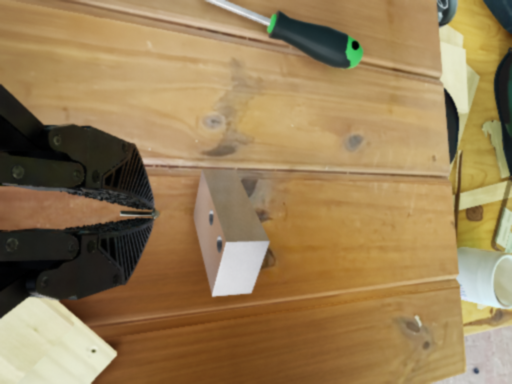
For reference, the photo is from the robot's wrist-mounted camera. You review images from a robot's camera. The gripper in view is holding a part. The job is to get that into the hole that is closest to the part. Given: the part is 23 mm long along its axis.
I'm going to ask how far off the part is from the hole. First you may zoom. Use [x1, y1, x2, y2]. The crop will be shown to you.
[80, 150, 240, 310]
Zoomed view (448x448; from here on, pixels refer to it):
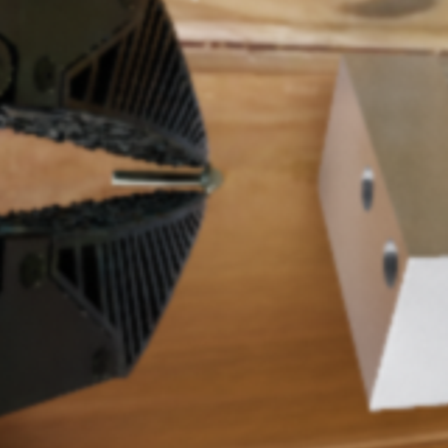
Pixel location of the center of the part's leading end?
[223, 179]
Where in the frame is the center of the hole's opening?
[367, 188]
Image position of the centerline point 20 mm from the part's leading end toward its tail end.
[126, 178]
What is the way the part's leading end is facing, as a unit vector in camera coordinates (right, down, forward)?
[0.93, 0.04, 0.36]
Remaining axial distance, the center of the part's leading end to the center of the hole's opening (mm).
33.7 mm
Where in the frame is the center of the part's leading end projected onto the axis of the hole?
[221, 187]
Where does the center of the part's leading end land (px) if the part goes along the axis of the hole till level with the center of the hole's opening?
[371, 181]
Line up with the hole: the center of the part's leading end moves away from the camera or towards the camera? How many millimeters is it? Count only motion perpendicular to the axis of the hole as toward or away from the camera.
Can't tell exactly from this view: somewhere between 5.0 mm towards and 6.0 mm away. I'd look again from closer, or from another side.
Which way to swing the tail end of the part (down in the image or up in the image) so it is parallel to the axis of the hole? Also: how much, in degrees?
0 deg
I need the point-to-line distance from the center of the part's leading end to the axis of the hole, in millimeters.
3.8 mm
